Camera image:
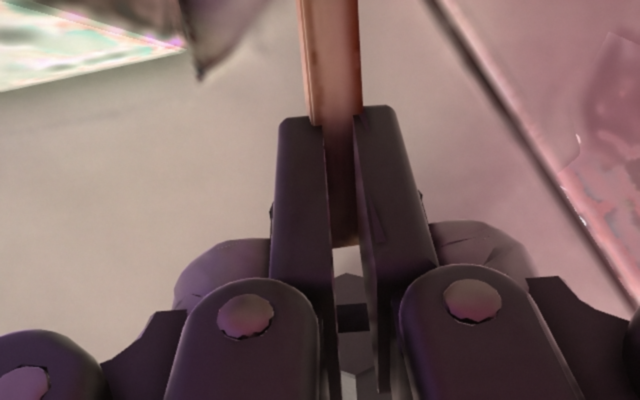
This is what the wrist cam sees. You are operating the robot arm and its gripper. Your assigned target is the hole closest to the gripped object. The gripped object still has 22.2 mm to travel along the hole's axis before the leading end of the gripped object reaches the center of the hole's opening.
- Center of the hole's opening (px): [350, 317]
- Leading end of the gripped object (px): [343, 236]
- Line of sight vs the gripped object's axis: 58.4 degrees
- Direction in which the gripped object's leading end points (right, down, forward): [0.08, 0.88, 0.47]
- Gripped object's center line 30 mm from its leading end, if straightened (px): [330, 59]
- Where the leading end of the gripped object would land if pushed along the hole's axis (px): [350, 337]

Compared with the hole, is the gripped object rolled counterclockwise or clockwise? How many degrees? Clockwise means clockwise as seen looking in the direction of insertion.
Counterclockwise, 7.3 degrees

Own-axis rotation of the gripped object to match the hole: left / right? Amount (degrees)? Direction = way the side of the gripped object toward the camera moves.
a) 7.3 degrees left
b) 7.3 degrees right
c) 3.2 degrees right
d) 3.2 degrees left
a

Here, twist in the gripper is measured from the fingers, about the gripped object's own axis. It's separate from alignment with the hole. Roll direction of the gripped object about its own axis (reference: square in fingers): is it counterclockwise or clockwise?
Counterclockwise

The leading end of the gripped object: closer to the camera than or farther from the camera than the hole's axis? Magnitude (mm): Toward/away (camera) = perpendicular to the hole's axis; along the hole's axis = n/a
Closer, 6 mm

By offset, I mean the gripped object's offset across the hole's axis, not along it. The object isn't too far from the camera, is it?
No, it isn't.

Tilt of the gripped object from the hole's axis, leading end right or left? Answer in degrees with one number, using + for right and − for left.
0.0
